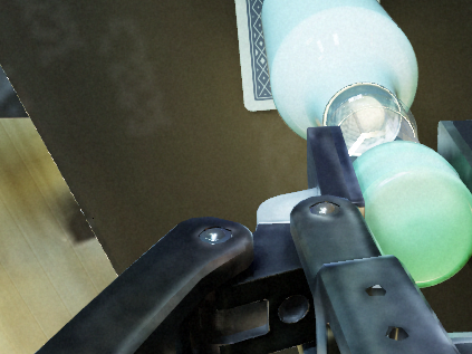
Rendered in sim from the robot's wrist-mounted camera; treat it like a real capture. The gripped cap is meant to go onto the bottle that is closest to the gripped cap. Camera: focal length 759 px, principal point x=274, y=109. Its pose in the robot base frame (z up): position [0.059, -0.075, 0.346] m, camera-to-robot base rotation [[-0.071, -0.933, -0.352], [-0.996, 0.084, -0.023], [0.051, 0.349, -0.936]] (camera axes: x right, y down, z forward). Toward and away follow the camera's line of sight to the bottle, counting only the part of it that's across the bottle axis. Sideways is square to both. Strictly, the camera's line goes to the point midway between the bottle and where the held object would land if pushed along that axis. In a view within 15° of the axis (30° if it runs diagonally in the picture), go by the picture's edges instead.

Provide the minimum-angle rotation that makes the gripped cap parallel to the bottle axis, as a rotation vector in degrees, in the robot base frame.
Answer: [1, -10, 0]

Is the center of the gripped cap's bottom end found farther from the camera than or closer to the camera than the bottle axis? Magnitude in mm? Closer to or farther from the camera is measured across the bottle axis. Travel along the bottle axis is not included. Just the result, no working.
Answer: closer, 1.9 mm

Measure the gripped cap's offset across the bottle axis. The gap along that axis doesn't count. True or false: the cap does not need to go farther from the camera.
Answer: False

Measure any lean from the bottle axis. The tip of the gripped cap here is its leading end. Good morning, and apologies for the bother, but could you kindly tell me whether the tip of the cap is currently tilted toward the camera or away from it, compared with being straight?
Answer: Away

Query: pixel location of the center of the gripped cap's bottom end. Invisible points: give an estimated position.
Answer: x=398, y=197

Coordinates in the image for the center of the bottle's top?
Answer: x=383, y=167

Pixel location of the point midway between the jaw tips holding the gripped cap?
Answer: x=387, y=165

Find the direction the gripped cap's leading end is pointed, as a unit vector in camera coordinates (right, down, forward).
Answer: [-0.02, -0.19, 0.98]

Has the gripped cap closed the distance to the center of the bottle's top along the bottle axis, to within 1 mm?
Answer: no

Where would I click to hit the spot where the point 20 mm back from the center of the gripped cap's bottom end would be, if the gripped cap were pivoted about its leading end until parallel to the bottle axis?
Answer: x=419, y=245

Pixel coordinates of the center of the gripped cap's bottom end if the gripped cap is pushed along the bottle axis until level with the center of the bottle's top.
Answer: x=381, y=160
